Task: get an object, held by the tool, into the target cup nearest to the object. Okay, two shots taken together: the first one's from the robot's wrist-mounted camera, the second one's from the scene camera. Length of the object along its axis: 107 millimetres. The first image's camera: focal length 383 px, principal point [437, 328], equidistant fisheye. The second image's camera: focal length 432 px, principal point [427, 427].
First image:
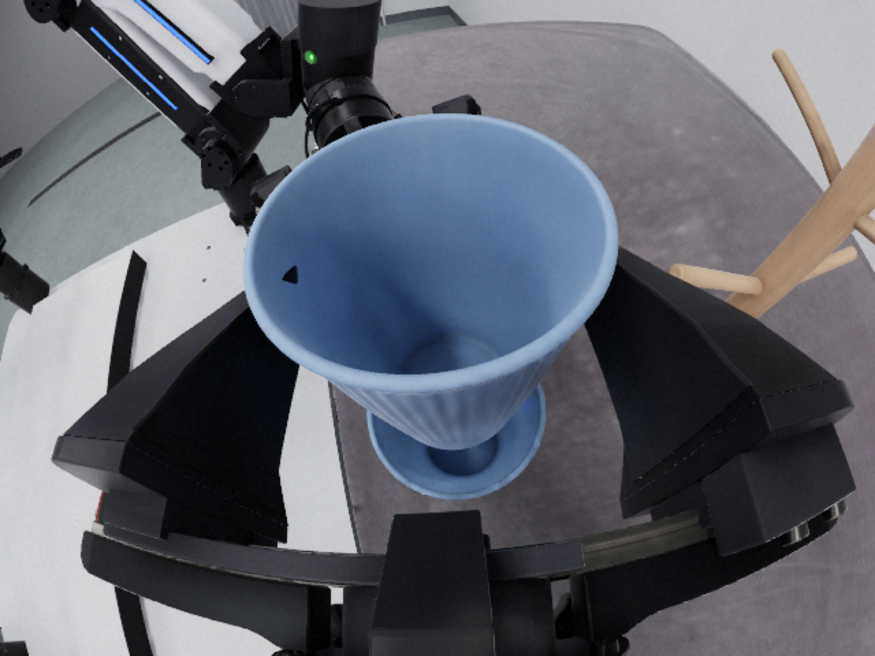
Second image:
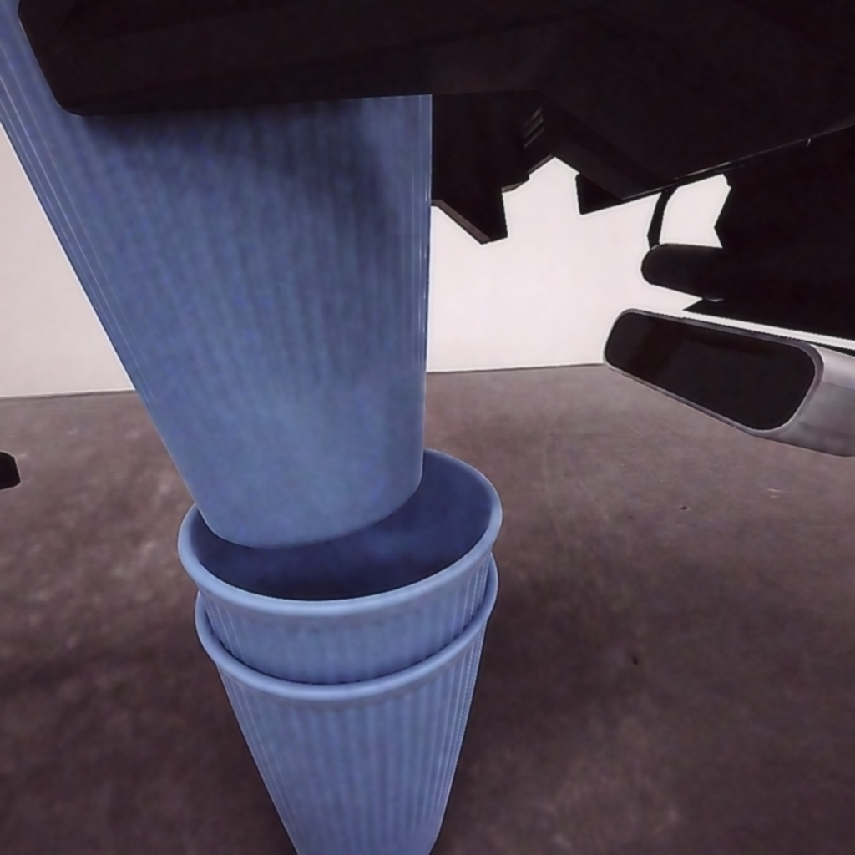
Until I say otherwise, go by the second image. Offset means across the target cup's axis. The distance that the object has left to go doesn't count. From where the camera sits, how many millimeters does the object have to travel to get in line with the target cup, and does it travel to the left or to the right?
8 mm, to the right
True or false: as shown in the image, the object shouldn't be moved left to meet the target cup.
True
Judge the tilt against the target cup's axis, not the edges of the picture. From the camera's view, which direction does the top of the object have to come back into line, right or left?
Right
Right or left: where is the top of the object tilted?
left
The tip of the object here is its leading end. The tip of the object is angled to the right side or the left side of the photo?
It is angled to the right side.
